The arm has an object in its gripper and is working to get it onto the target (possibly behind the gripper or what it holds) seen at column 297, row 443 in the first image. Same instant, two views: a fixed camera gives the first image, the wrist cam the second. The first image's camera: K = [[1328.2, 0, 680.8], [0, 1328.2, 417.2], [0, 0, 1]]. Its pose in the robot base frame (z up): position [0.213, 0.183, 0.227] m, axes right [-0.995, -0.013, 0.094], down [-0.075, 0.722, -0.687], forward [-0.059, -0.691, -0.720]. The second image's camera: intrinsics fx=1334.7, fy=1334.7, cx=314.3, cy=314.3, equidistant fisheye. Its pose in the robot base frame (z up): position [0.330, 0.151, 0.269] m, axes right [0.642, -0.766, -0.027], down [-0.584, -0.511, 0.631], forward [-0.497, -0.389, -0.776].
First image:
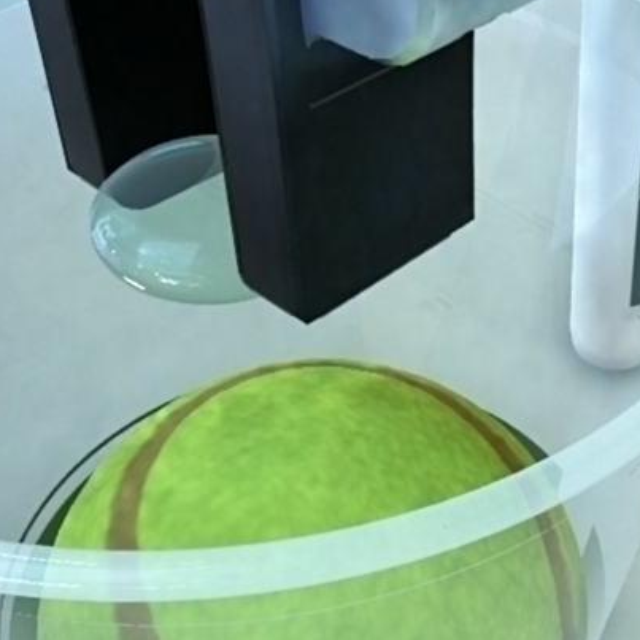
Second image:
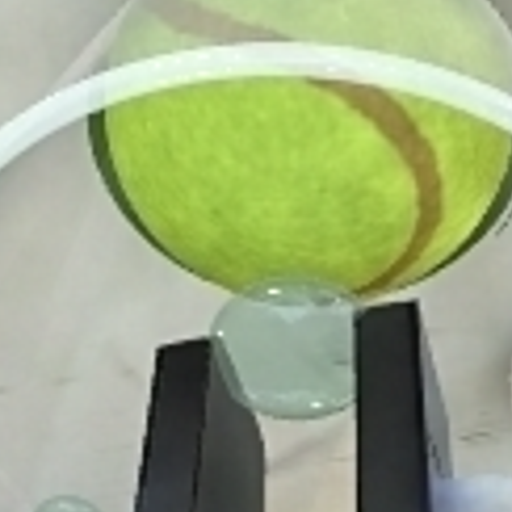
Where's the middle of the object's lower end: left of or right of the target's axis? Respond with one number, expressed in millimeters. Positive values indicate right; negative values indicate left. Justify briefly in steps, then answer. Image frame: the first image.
Leading end at [220, 244], target at [297, 443]
Gap along the axis ≈ 28.9 mm
Pushed straight on, it lands at [262, 458]
Its miss has a component of 36.4 px left
Scale that way ≈ 9.85 px/mm
Offset = 36.4 / 9.85 = 3.7 mm
So: -3.7
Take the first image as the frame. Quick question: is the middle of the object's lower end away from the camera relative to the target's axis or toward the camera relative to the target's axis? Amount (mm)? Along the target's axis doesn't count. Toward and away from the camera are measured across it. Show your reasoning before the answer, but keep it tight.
The first image: leading end at [220, 244], target at [297, 443]
The second image: leading end at [296, 333], target at [303, 220]
Let g be the gap along the axis, d the offset away from the first image's camera, and s the offset to the right in the first image
s ≈ -3.7 mm
In the first image it looks 18.7 mm out along the axis: 0.68 g + 0.73 d + 0.01 s = 18.7
In the second image it looks -0.1 mm across the axis (right is positive): 0.95 d - 0.3 s = -0.1
Solving: g = 28.9 mm, d = -1.3 mm
So: toward, 1.3 mm
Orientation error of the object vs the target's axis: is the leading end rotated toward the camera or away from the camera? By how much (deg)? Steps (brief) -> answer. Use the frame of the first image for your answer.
Leading end at [220, 244]
10 mm back along its center line: [204, 150]
If it were straight, that would be at [201, 151]
The difference has a component of 1.3 px away from the camera
At about 6.96 px/mm, that's 1.3 / 6.96 = 0.2 mm
Its back end leans asin(0.2 / 10) = 1° that way, so its leading end points toward the camera
So: toward, 1 degree
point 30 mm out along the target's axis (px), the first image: [259, 220]
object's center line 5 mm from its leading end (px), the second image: [295, 362]
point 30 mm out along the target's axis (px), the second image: [295, 364]
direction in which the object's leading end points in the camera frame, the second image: [0.02, -0.65, 0.76]
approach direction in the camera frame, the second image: [0.03, -0.63, 0.78]
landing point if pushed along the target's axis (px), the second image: [304, 197]
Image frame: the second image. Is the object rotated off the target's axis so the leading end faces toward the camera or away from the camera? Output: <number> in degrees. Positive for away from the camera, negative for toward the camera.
-1
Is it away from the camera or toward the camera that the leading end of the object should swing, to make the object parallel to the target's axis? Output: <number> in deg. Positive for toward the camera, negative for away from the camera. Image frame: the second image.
-1
